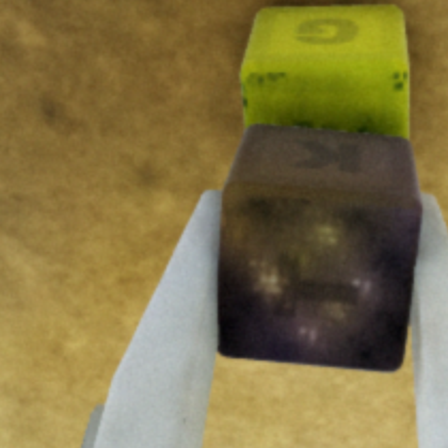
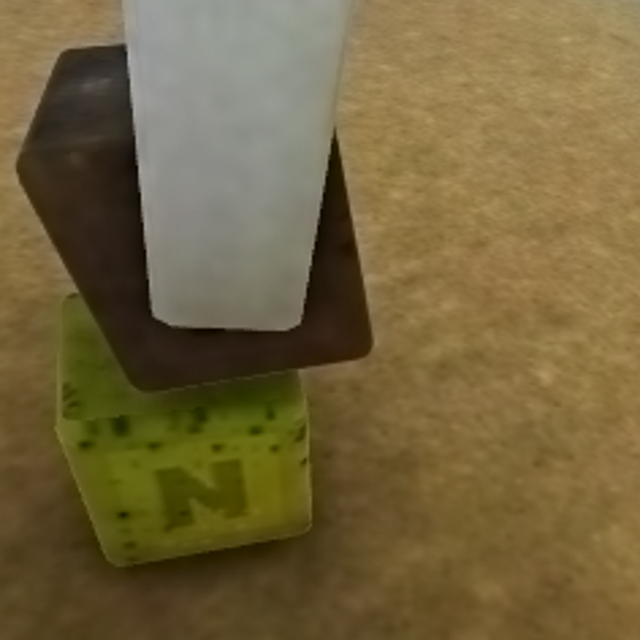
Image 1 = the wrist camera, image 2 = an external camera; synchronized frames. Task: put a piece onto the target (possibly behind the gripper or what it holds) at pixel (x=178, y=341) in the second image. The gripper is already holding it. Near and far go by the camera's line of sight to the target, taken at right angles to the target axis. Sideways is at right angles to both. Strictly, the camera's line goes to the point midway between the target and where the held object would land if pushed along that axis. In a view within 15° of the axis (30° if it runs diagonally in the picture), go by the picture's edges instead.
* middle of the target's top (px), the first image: (326, 141)
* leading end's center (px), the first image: (322, 203)
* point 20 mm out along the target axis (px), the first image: (322, 191)
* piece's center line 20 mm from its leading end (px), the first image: (318, 244)
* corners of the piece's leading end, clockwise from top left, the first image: (246, 119), (411, 135), (394, 282), (238, 267)
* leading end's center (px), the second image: (256, 313)
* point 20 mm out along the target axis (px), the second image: (156, 231)
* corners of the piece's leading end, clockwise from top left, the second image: (152, 268), (351, 242), (376, 363), (136, 402)
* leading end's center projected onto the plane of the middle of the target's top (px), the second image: (259, 339)
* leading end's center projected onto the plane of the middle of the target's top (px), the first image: (323, 189)

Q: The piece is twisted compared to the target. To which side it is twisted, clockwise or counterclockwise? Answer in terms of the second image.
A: Clockwise

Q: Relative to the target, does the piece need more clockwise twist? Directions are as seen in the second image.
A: No.

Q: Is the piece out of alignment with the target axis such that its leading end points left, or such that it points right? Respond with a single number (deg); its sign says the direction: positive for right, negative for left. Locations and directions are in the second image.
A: +10

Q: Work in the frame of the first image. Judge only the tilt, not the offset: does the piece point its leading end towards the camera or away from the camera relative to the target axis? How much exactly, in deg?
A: 10 degrees away

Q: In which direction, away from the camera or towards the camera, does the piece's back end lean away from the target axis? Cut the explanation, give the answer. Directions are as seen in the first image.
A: towards
